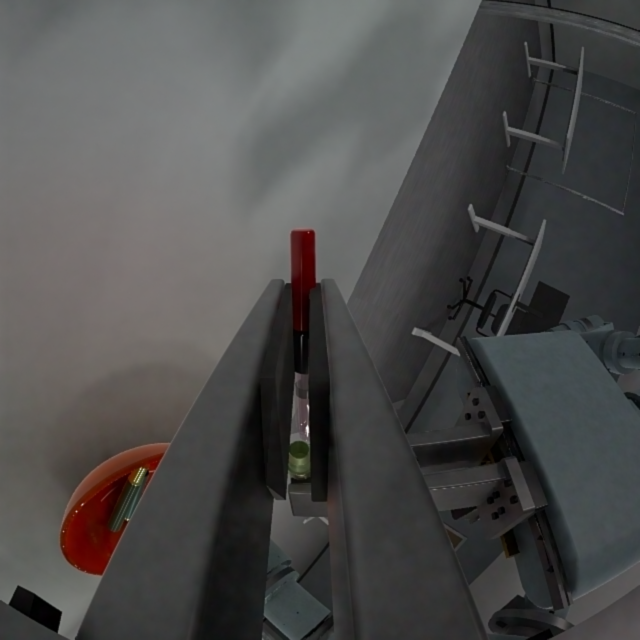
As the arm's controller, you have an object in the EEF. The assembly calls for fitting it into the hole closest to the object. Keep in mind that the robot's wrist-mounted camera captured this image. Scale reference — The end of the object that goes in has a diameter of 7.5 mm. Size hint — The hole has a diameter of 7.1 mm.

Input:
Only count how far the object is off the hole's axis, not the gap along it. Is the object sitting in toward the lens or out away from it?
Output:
out
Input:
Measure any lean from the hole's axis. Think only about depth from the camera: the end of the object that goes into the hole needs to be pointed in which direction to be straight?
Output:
Away from the camera
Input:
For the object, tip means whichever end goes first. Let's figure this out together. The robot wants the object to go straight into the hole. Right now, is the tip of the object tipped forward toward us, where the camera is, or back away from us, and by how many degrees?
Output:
Forward toward us, 12 degrees.
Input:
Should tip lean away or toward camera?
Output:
away
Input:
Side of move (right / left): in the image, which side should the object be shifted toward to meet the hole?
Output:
Left
